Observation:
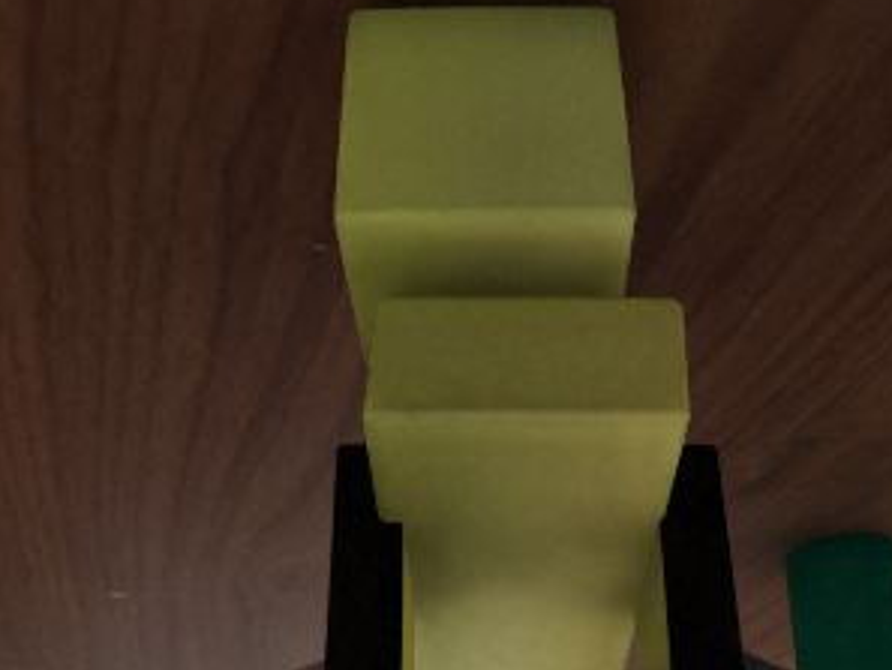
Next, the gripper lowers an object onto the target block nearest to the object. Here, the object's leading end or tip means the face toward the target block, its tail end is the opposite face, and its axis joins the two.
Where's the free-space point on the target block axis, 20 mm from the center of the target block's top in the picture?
(492, 481)

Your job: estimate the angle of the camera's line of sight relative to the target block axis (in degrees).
57 degrees

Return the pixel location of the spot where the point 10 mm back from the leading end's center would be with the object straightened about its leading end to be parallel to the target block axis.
(525, 547)

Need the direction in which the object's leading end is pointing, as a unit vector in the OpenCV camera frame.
[-0.02, -0.85, 0.53]

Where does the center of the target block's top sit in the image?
(488, 303)

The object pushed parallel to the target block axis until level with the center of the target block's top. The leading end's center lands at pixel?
(520, 397)

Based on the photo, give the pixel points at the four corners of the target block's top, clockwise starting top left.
(330, 220), (644, 215), (615, 372), (362, 377)

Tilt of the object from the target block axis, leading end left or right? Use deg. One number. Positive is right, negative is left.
1

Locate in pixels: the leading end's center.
(522, 466)

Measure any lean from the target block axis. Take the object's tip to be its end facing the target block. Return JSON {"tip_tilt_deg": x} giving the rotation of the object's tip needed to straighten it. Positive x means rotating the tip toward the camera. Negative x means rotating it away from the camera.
{"tip_tilt_deg": 8}

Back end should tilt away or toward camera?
away

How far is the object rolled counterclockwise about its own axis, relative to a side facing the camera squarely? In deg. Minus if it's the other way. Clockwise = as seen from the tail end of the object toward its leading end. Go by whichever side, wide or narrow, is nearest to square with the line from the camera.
-2

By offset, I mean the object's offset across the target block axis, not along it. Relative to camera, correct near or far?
Near

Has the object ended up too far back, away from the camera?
Yes

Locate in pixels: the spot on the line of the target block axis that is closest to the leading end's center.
(489, 379)

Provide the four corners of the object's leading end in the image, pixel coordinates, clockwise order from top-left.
(377, 291), (683, 292), (620, 584), (412, 586)
